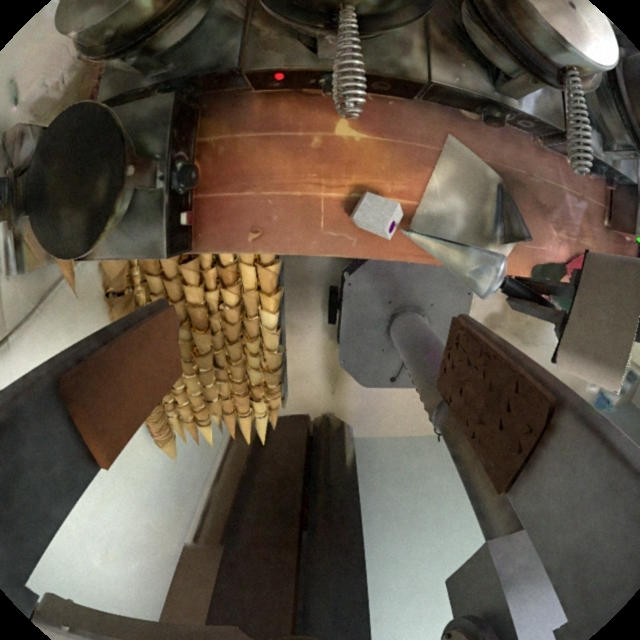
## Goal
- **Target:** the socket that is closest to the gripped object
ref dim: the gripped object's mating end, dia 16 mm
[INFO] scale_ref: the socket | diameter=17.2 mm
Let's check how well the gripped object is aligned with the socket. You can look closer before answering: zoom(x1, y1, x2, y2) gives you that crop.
zoom(360, 190, 460, 290)
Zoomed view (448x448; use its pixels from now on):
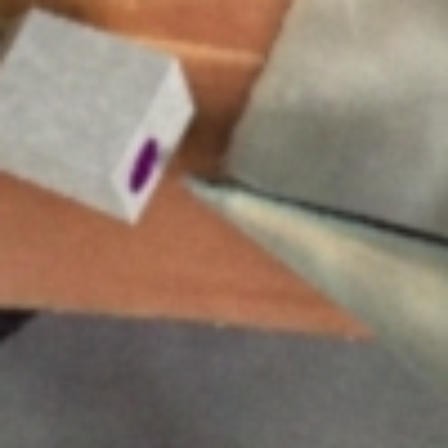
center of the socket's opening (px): (144, 165)
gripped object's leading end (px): (180, 177)
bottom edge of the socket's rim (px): (134, 191)
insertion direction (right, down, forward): [-0.79, -0.47, 0.41]
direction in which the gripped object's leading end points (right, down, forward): [-0.82, -0.48, 0.32]
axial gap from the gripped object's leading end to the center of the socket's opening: 13.2 mm
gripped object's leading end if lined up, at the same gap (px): (181, 181)
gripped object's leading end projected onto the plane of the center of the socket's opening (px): (142, 162)

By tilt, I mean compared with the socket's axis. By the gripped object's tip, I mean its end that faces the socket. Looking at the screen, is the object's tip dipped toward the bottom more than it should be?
No

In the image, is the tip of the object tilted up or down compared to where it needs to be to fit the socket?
up

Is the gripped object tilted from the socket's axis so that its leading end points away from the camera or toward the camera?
toward

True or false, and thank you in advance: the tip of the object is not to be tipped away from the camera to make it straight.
False

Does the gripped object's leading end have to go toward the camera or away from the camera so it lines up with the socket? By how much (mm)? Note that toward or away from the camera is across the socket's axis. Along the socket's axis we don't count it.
Unclear from this view: somewhere between 2.0 mm toward and 16.0 mm away. A closer look or another angle would help.
